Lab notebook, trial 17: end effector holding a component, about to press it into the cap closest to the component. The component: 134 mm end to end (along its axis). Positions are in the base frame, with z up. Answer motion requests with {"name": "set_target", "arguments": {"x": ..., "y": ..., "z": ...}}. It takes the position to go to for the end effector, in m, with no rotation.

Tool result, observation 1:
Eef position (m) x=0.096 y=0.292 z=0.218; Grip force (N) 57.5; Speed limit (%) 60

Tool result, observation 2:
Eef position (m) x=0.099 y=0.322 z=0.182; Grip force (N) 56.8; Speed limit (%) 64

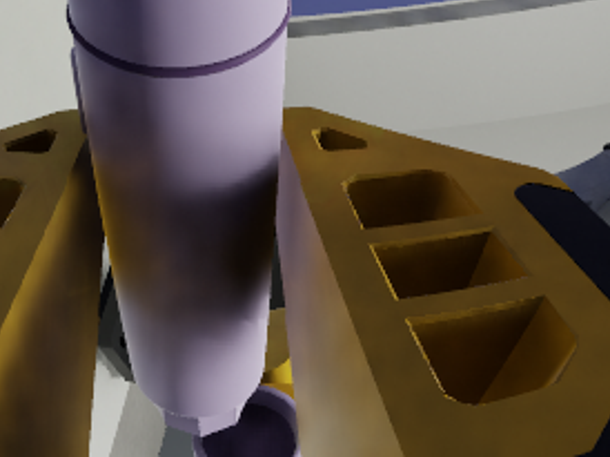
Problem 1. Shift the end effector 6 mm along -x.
{"name": "set_target", "arguments": {"x": 0.093, "y": 0.322, "z": 0.182}}
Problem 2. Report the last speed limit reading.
64%
